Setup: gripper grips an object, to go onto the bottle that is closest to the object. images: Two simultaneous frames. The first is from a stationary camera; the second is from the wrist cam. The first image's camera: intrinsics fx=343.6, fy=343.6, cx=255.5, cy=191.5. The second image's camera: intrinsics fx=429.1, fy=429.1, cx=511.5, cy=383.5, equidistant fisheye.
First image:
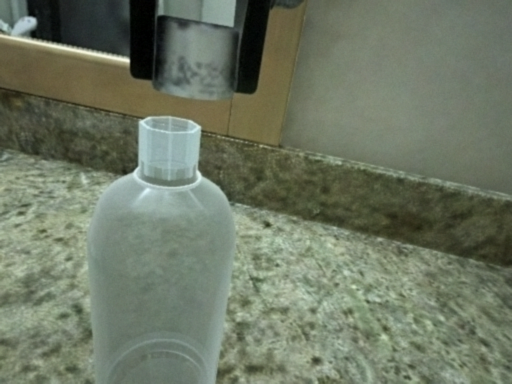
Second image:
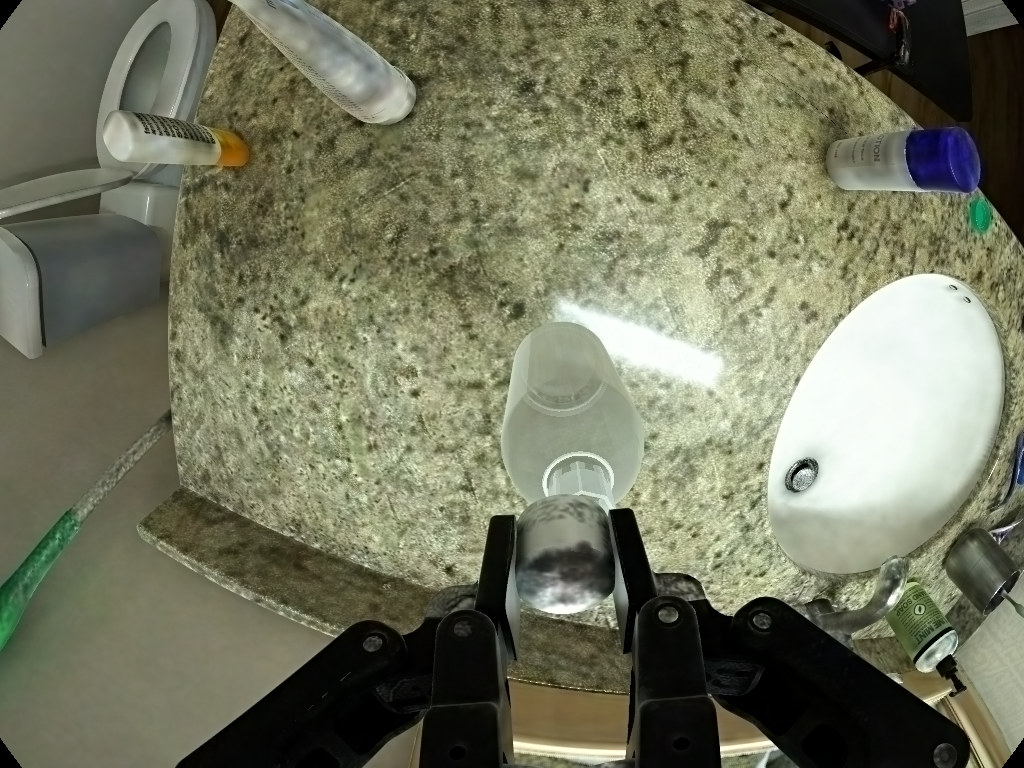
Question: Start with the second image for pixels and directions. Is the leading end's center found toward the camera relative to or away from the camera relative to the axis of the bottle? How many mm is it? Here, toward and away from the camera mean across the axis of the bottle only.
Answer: 7.7 mm toward
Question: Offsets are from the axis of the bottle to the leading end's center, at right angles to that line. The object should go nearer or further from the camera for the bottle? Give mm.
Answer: Further, 7.7 mm.
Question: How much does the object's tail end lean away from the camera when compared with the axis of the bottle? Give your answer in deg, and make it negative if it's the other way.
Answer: 1
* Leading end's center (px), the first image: (193, 90)
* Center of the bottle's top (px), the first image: (170, 123)
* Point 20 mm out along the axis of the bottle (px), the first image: (173, 70)
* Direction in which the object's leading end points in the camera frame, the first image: [-0.16, 0.90, 0.41]
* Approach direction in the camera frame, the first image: [-0.16, 0.89, 0.43]
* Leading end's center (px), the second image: (563, 531)
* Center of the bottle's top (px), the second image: (583, 518)
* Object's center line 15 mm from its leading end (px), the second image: (564, 566)
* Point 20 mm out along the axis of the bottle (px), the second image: (587, 558)
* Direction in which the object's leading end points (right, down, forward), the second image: [0.06, -0.37, 0.93]
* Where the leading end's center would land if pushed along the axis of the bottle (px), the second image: (561, 502)
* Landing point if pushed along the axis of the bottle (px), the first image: (190, 131)
